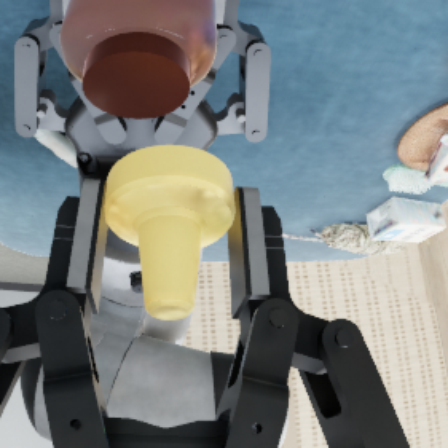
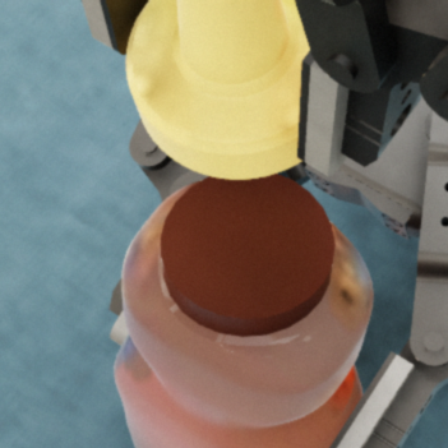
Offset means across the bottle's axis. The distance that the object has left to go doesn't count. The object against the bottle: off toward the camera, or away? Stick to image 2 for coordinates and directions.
away
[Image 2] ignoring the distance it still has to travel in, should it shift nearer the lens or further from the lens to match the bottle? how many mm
nearer the lens, 19 mm
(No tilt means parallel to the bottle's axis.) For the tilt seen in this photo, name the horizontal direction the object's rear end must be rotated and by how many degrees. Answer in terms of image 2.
Right, 4°
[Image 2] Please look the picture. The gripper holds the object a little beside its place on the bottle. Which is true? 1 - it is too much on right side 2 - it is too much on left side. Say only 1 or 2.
2
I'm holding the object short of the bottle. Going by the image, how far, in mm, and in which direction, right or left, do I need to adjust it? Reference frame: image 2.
3 mm, right
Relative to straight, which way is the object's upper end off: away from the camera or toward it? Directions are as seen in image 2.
Its upper end is off toward the camera.
